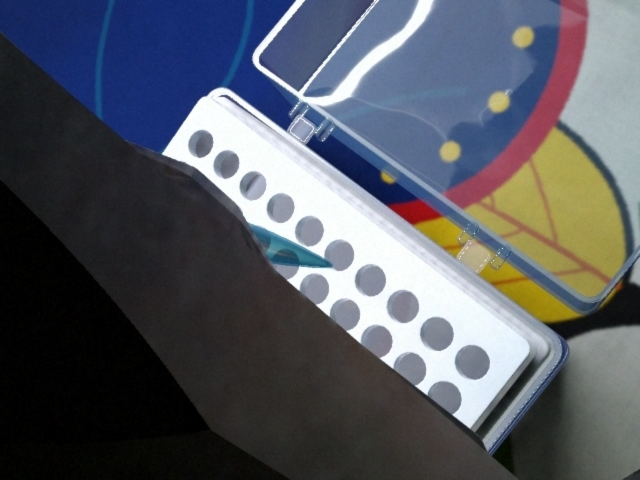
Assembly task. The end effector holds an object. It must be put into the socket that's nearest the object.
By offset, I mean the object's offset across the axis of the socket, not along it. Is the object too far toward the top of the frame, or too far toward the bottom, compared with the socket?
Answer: Too far toward the bottom
